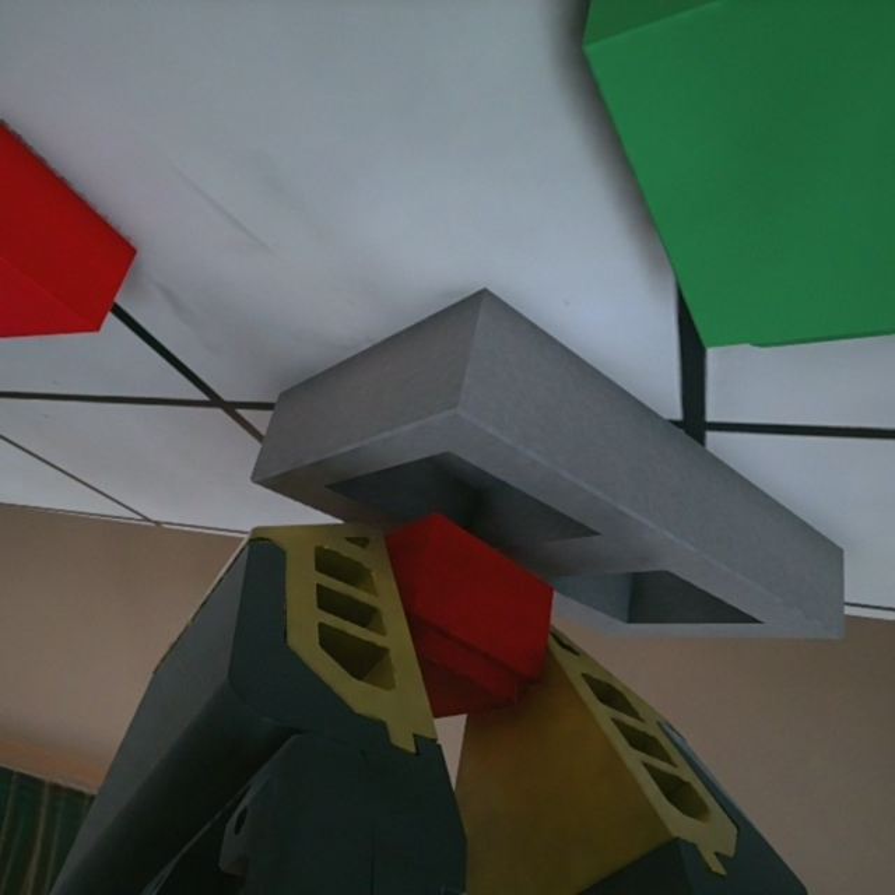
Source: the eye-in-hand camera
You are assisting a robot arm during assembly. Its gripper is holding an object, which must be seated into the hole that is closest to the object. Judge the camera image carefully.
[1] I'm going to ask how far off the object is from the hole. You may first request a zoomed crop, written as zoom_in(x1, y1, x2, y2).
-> zoom_in(180, 280, 710, 810)
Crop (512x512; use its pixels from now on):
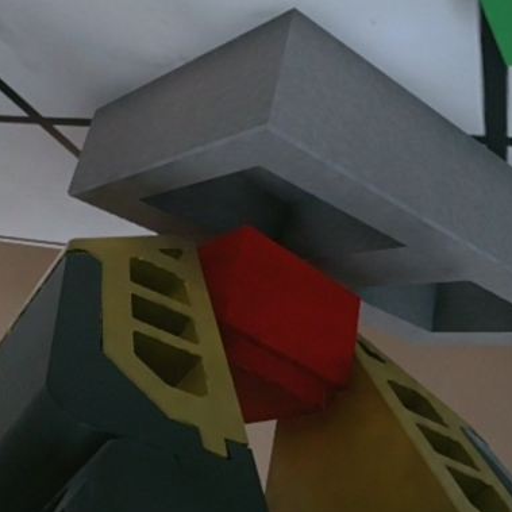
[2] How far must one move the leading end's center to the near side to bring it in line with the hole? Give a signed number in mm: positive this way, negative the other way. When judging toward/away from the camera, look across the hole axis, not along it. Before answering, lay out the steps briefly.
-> Leading end at (254, 281), hole at (269, 222)
Gap along the axis ≈ 7.1 mm
Pushed straight in, it lands at (261, 249)
Its miss has a component of 28.1 px to the far side
Scale that way ≈ 1.52 px/mm
Offset = 28.1 / 1.52 = 18.5 mm
Answer: +18.5
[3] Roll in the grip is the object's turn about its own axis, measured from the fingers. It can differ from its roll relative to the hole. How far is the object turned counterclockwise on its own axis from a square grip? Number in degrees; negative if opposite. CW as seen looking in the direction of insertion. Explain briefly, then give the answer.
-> Across its leading end, its midline runs from (195, 246) to (307, 313)
Square in the fingers, that would run from (189, 250) to (314, 311)
So it's rolled about 8° clockwise
Answer: -8
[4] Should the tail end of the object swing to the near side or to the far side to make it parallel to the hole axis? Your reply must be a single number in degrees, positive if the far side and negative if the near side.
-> +13
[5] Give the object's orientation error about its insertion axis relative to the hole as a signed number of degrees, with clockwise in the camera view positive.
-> -2°
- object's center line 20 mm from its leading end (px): (234, 374)
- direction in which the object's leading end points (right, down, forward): [0.19, -0.78, 0.59]
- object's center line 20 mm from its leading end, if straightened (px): (233, 379)
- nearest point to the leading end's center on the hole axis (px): (261, 258)
